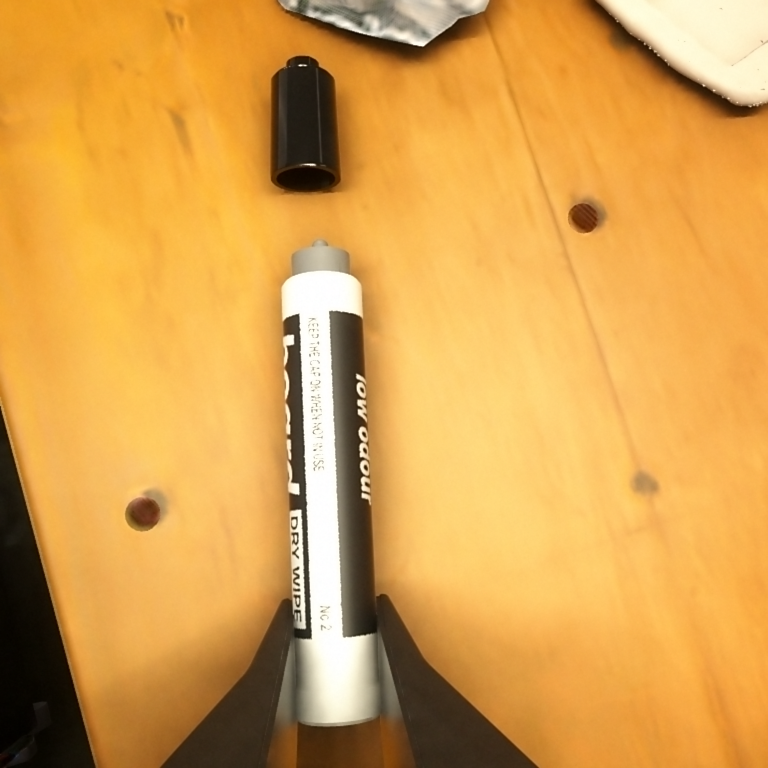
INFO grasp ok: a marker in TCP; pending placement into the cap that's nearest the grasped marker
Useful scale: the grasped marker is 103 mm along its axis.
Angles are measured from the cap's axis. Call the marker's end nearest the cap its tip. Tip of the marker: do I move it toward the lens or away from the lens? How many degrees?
Toward the lens, 4°
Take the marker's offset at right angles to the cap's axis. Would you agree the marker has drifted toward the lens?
Yes
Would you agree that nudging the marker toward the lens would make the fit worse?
Yes
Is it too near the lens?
Yes
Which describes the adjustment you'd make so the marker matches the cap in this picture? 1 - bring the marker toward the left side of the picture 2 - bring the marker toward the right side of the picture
1
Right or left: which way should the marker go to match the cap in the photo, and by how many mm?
Left, 2.8 mm
